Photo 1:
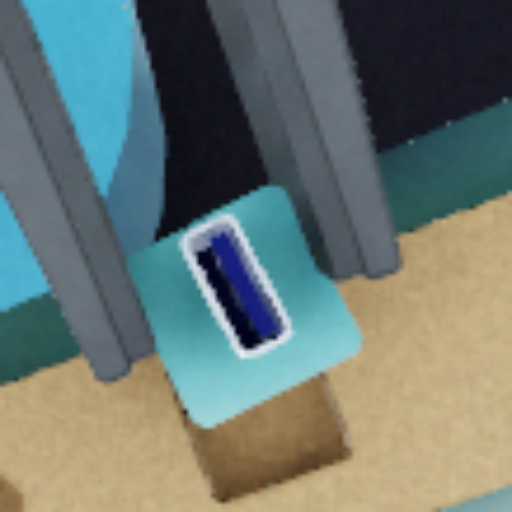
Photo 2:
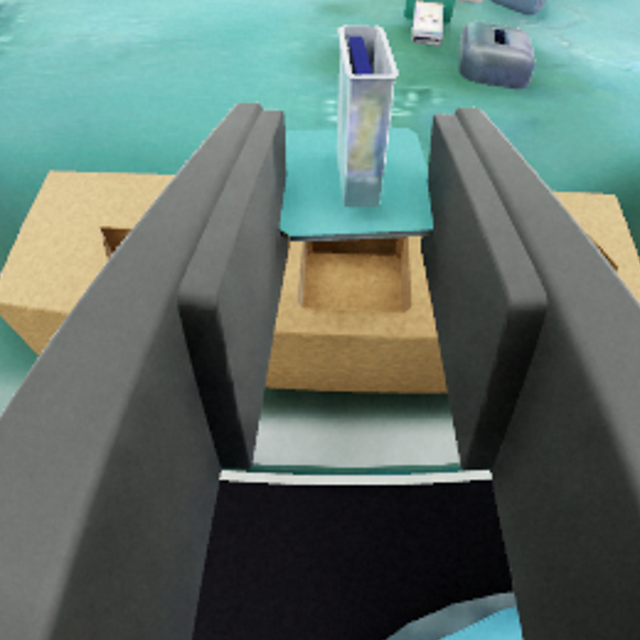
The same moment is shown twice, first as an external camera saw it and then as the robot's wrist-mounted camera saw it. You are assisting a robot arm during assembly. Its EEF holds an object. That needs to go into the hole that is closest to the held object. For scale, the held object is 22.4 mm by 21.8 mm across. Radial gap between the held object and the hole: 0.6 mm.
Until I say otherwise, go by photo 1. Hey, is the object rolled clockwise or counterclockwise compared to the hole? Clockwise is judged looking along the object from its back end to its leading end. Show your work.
Across its leading end, its midline runs from x=157, y=349 to x=321, y=265
Matched to the hole, that would run from x=153, y=340 to x=325, y=275
So it's rolled about 7° counterclockwise
=> Counterclockwise

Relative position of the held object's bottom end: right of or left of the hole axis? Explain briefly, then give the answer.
Leading end at x=238, y=308, hole at x=258, y=408
Gap along the axis ≈ 34.1 mm
Pushed straight in, it lands at x=243, y=343
Its miss has a component of 13.8 px left
Scale that way ≈ 6.57 px/mm
Offset = 13.8 / 6.57 = 2.1 mm
=> Left

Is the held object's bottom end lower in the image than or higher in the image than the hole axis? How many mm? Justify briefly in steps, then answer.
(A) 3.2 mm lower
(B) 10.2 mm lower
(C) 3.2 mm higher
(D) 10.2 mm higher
Leading end at x=238, y=308, hole at x=258, y=408
Gap along the axis ≈ 34.1 mm
Pushed straight in, it lands at x=243, y=343
Its miss has a component of 65.6 px up in the image
Scale that way ≈ 6.45 px/mm
Offset = 65.6 / 6.45 = 10.2 mm
=> D

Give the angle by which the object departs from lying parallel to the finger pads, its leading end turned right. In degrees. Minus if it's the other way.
+1

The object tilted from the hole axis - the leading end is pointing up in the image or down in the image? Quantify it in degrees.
Up, 4°

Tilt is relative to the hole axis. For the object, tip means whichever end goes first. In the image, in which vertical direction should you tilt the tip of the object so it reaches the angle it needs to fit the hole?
Down

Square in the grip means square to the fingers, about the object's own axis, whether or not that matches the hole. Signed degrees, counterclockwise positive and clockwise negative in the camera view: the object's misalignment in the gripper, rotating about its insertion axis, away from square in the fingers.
6°

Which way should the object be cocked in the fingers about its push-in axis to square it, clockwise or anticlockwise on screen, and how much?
clockwise, 6°

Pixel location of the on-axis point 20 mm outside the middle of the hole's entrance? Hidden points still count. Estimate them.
x=257, y=400

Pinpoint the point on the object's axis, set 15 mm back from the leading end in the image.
x=239, y=294

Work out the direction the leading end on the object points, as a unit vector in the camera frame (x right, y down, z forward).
[0.09, 0.02, 1.00]

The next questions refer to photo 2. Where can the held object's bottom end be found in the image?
x=354, y=187

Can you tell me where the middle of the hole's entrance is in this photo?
x=355, y=261

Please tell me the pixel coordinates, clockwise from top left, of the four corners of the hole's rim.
x=305, y=216, x=407, y=220, x=412, y=312, x=296, y=308

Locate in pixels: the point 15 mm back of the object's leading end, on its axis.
x=360, y=103

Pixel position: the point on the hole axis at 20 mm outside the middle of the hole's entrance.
x=360, y=199

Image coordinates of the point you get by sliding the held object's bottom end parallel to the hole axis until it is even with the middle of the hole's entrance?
x=347, y=303
